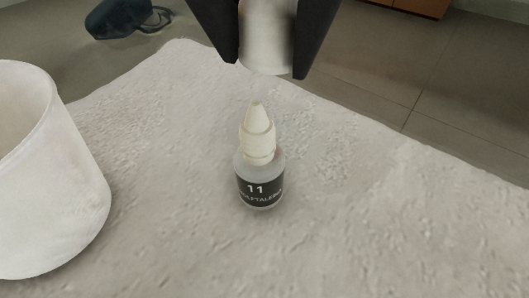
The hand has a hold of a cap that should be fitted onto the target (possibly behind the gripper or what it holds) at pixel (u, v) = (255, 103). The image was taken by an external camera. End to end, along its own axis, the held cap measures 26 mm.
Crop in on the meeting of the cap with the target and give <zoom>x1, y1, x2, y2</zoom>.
<zoom>220, 0, 360, 140</zoom>
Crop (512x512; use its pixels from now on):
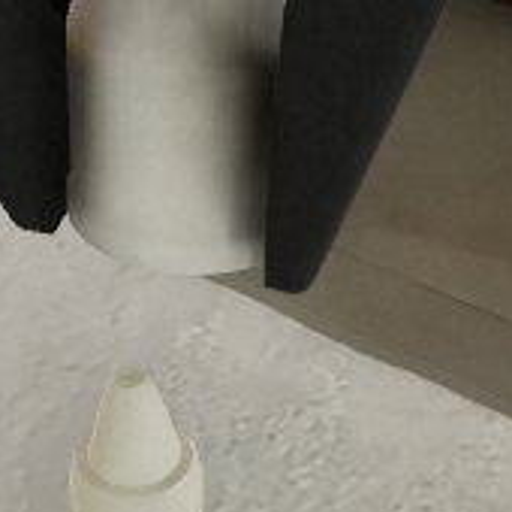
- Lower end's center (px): [184, 215]
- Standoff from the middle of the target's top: 12 mm
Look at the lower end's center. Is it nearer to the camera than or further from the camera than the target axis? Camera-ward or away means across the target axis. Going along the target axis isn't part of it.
Further
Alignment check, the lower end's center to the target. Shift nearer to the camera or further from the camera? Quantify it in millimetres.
6 mm nearer
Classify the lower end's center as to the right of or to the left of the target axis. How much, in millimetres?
5 mm right
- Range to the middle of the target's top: 8.3 cm
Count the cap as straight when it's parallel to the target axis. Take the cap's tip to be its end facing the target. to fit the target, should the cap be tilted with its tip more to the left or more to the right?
right
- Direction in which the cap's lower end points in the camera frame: [-0.04, 0.69, 0.73]
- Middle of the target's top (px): [130, 377]
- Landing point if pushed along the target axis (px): [181, 336]
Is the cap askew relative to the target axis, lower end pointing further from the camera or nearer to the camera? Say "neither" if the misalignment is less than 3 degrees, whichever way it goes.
Nearer
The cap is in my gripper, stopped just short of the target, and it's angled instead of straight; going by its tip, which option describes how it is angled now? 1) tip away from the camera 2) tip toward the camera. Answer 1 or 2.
2
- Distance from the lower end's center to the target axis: 7 mm
